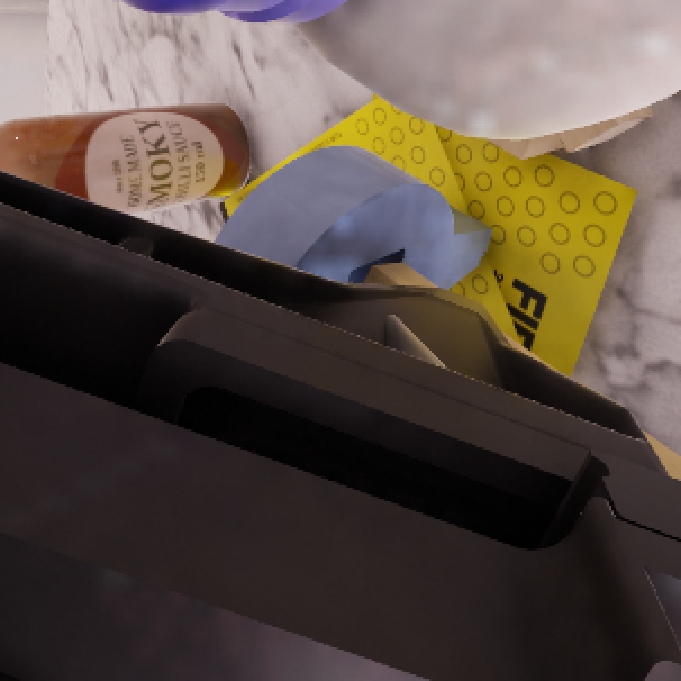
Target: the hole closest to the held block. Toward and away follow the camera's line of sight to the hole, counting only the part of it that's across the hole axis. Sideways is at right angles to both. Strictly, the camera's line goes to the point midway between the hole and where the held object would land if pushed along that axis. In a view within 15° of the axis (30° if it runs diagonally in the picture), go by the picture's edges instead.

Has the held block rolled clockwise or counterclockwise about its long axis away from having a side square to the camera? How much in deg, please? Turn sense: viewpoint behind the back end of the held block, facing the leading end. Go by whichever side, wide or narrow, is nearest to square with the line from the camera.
counterclockwise, 26°

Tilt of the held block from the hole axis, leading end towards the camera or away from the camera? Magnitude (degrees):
towards, 4°

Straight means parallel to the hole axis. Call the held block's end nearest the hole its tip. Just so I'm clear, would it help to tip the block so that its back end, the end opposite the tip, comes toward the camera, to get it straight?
Yes

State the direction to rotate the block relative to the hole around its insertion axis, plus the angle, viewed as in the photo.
counterclockwise, 19°

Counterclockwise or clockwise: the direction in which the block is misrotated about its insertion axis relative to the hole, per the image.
clockwise

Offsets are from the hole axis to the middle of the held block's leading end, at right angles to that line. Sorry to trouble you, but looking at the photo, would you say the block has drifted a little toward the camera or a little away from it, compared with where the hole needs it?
toward

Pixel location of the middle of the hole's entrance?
[368, 307]

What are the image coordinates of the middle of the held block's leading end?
[367, 306]

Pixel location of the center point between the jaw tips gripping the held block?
[434, 351]

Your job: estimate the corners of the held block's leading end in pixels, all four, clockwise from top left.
[371, 264], [402, 261], [363, 343], [329, 353]

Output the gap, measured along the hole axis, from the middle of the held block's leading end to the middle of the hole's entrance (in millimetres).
2.0 mm

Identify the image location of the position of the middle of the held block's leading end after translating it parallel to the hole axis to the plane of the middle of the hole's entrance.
[361, 301]
